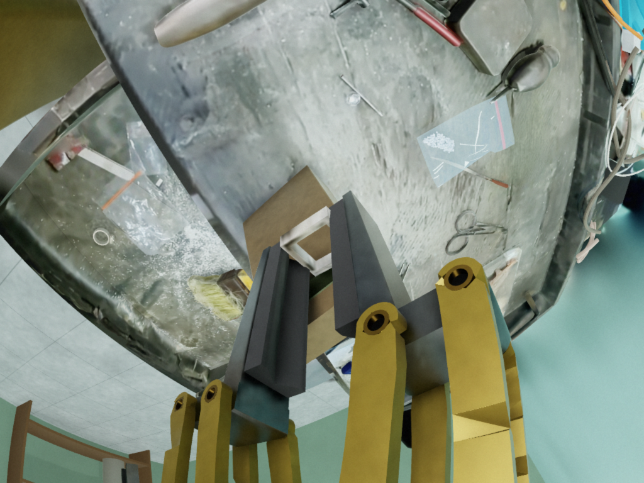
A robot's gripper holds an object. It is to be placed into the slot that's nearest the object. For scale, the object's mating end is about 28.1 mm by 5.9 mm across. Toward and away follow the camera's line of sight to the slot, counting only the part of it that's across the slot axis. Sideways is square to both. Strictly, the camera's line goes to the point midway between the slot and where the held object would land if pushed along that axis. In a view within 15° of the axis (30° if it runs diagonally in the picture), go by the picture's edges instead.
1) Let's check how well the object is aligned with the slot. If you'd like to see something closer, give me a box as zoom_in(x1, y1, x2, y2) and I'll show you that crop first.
zoom_in(260, 200, 410, 350)
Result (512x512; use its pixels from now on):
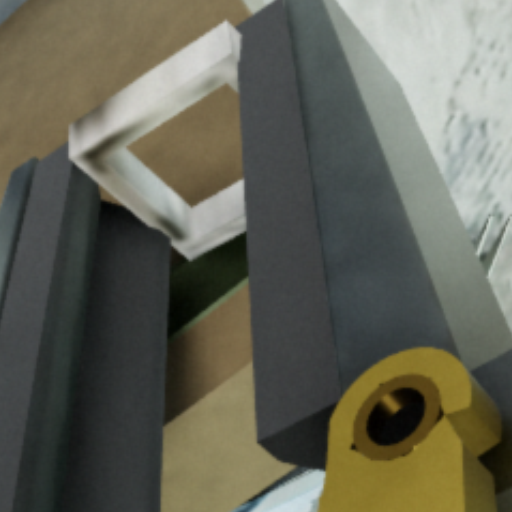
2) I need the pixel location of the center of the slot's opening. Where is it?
[205, 277]
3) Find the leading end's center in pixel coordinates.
[266, 202]
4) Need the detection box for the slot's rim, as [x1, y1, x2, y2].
[113, 185, 306, 367]
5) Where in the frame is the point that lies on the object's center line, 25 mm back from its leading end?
[153, 108]
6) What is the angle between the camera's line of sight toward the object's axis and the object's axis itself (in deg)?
47 degrees
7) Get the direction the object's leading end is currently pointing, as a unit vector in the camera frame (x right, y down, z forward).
[0.60, 0.51, 0.62]
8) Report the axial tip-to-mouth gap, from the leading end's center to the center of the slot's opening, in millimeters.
0 mm
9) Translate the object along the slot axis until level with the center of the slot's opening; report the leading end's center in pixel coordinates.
[268, 203]
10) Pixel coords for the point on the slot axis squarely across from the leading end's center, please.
[203, 275]
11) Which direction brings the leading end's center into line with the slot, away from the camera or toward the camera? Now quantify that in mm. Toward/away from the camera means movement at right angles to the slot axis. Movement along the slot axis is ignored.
Away, 1 mm
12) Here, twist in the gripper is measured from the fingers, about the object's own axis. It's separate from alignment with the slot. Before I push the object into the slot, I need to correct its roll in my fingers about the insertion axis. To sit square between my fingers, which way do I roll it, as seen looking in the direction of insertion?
Counterclockwise
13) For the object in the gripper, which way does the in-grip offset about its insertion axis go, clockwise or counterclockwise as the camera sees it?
clockwise
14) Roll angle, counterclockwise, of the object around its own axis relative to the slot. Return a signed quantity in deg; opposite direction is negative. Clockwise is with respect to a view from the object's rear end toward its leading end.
-15
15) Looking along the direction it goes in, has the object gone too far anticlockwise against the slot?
No
